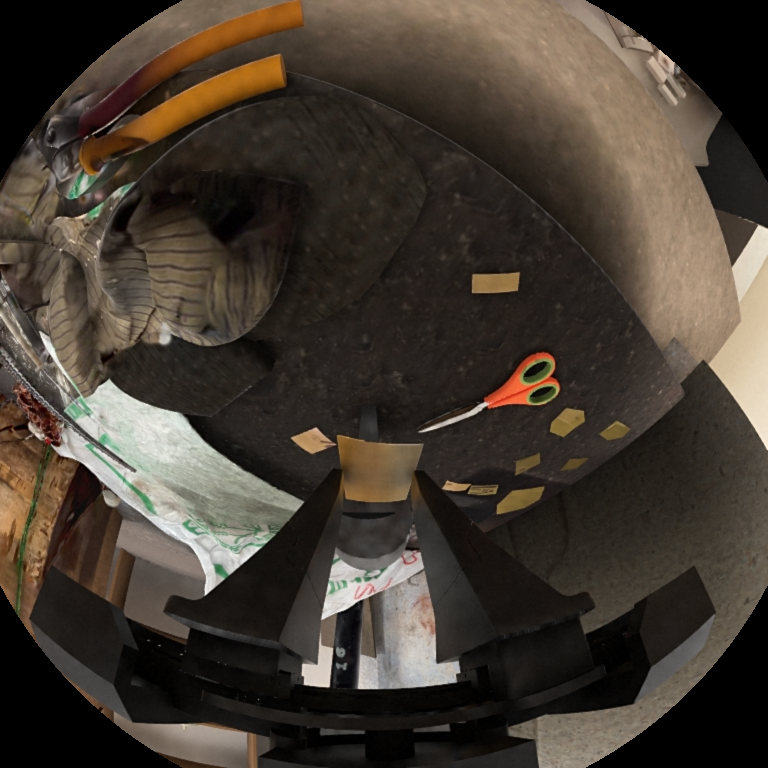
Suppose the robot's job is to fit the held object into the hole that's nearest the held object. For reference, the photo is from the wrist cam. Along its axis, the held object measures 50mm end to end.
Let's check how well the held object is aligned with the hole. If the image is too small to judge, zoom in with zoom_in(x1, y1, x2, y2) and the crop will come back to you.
zoom_in(280, 400, 450, 570)
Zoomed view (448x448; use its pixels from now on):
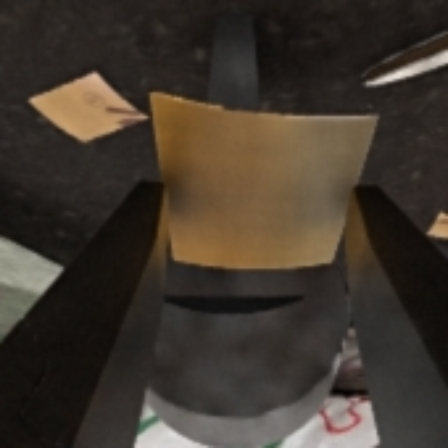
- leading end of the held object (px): (253, 266)
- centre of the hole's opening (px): (230, 305)
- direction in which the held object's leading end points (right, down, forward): [-0.01, 0.73, 0.69]
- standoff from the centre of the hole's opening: 29.0 mm
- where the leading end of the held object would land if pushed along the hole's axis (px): (255, 322)
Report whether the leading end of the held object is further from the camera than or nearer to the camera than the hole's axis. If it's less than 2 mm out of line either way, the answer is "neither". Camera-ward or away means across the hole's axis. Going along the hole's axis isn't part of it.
nearer
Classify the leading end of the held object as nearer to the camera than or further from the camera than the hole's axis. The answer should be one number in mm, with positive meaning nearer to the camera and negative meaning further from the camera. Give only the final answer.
4.1
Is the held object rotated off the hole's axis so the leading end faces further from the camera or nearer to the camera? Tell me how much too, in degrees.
0°
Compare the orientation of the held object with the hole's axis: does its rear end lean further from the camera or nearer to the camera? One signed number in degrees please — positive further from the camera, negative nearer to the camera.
0
